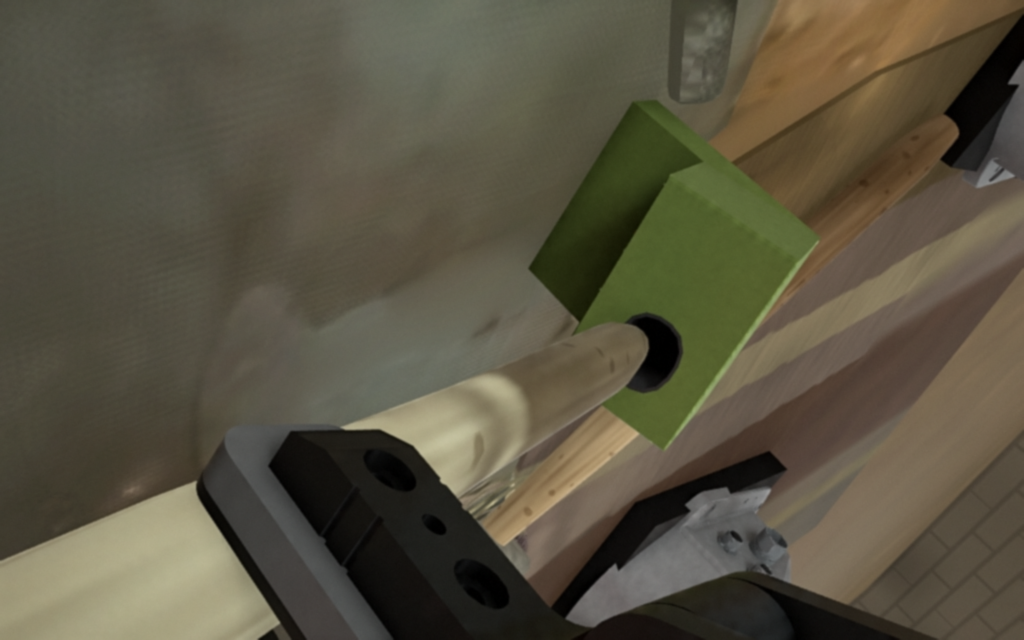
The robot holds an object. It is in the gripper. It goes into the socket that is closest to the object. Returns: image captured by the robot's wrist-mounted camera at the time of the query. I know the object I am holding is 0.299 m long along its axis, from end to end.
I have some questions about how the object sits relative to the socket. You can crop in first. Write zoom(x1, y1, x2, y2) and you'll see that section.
zoom(470, 250, 720, 500)
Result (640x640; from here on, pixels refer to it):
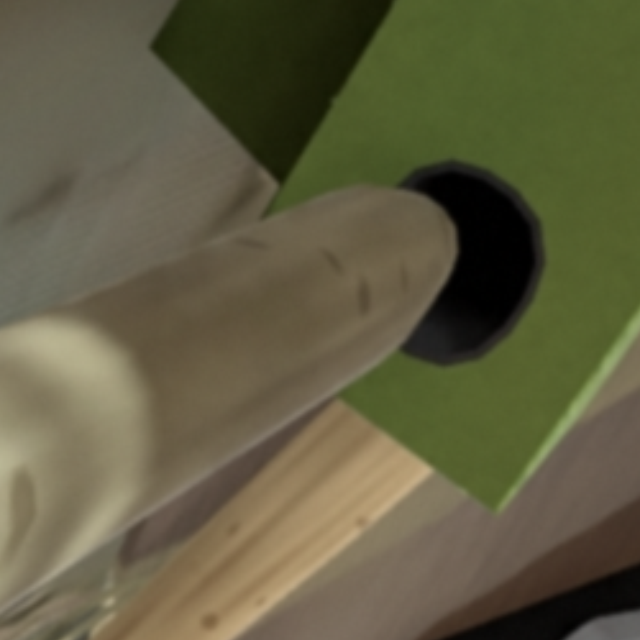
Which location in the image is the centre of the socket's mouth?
(447, 264)
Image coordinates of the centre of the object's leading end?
(396, 255)
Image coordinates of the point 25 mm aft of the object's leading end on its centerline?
(337, 287)
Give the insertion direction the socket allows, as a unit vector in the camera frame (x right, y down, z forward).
[0.43, -0.24, 0.87]
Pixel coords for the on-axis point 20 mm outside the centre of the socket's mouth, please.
(390, 313)
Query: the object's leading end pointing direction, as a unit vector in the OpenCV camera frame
[0.36, -0.11, 0.93]
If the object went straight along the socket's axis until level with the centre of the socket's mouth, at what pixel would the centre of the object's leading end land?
(407, 246)
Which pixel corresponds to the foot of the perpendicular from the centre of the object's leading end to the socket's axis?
(437, 273)
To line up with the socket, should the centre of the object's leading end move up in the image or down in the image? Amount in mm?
1.5 mm down
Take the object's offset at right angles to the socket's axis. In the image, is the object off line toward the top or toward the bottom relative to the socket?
Toward the top
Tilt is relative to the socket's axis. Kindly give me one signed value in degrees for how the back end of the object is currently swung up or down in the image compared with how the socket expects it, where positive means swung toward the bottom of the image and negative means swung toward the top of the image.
-8°
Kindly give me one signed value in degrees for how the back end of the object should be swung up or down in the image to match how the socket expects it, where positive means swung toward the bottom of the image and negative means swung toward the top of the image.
+8°
